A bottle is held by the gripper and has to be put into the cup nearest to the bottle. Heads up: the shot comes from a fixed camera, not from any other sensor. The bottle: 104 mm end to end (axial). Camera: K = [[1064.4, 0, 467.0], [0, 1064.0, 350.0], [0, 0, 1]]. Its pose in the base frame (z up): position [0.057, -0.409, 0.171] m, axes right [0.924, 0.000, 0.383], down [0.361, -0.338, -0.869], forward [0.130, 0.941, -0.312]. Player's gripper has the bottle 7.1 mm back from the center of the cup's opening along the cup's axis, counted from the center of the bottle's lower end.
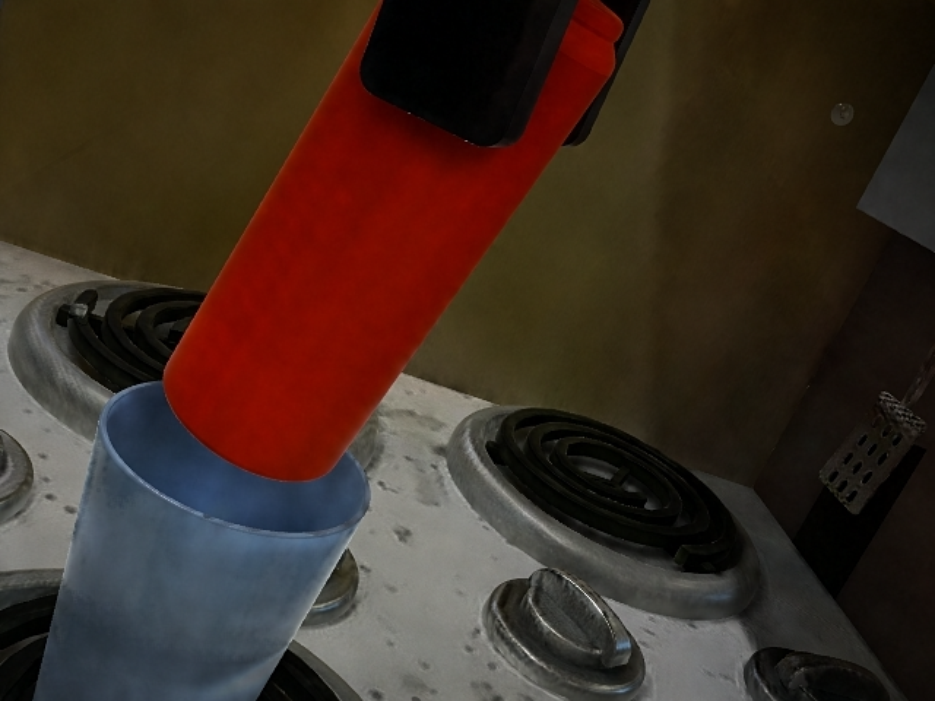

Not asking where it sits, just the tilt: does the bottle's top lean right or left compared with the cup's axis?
right

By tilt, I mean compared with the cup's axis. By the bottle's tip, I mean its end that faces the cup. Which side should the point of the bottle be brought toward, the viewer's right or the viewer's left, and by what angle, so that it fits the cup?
The viewer's right, 11°

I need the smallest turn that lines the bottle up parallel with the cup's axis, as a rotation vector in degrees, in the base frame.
[-4, -11, 0]

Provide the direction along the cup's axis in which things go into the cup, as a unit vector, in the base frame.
[0.00, 0.00, -1.00]

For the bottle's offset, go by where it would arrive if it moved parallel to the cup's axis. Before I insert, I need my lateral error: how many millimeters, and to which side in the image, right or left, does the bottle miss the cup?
0.6 mm, left

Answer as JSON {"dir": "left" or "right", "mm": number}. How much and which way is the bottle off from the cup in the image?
{"dir": "left", "mm": 0.6}

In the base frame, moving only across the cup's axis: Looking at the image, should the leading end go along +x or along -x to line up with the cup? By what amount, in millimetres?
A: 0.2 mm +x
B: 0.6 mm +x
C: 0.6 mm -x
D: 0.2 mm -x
B

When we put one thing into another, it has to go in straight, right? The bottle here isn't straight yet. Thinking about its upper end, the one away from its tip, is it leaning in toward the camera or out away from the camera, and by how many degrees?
In toward the camera, 5 degrees.

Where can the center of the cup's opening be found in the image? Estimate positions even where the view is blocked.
x=240, y=453

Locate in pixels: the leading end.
x=250, y=418

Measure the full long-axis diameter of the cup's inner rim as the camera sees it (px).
267 px

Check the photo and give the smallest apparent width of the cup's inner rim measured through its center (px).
125 px

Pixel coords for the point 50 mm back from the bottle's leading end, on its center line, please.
x=403, y=180

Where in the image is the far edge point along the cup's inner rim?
x=260, y=400

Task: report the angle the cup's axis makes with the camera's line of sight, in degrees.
62 degrees

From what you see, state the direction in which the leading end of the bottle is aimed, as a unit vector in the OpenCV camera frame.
[-0.55, 0.76, 0.35]

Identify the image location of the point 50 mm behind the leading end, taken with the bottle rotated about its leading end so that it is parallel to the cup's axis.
x=352, y=147

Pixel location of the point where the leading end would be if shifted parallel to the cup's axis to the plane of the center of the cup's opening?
x=236, y=453
